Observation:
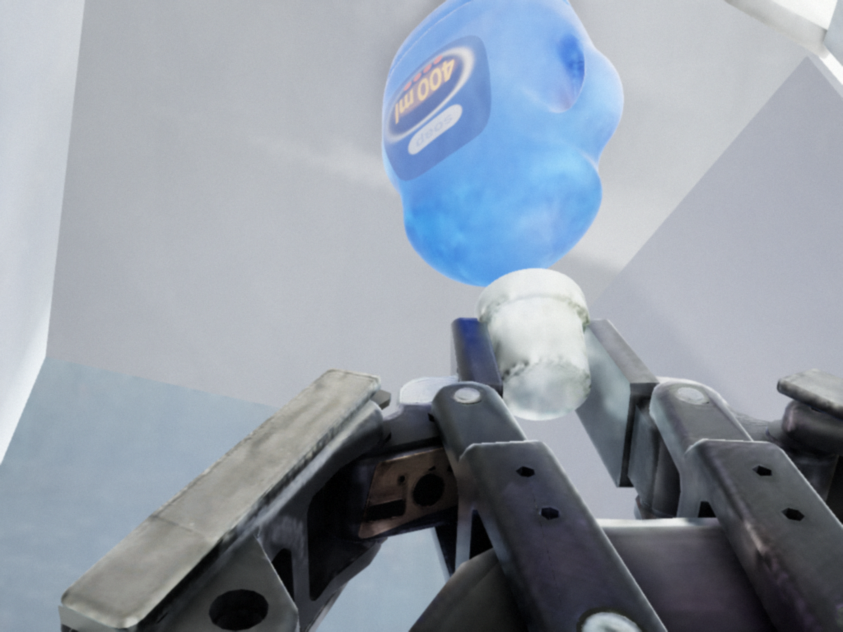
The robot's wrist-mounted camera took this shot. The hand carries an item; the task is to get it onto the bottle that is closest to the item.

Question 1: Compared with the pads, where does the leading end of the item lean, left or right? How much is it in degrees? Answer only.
1° right
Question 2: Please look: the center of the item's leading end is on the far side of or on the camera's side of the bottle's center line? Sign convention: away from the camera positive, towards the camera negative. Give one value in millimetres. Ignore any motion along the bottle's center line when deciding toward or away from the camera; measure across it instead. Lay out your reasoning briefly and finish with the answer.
Leading end at [529, 310], bottle at [518, 256]
Gap along the axis ≈ 22.0 mm
Pushed straight on, it lands at [516, 246]
Its miss has a component of 9.6 px towards the camera
Scale that way ≈ 2.91 px/mm
Offset = 9.6 / 2.91 = 3.3 mm
So: -3.3
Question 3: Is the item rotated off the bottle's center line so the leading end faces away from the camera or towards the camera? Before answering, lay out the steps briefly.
If it were straight, the item would be seen about 48° from end-on
It's seen about 43° from end-on
Its rear end leans 48 - 43 = 5° towards the camera, so its leading end points away from the camera
So: Away
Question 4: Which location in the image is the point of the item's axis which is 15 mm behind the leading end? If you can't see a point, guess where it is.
[537, 357]
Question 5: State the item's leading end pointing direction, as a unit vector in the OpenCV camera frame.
[-0.02, -0.68, 0.74]
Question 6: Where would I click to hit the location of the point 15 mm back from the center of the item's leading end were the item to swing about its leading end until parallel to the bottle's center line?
[539, 360]
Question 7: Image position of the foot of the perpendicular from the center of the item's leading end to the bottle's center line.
[531, 319]
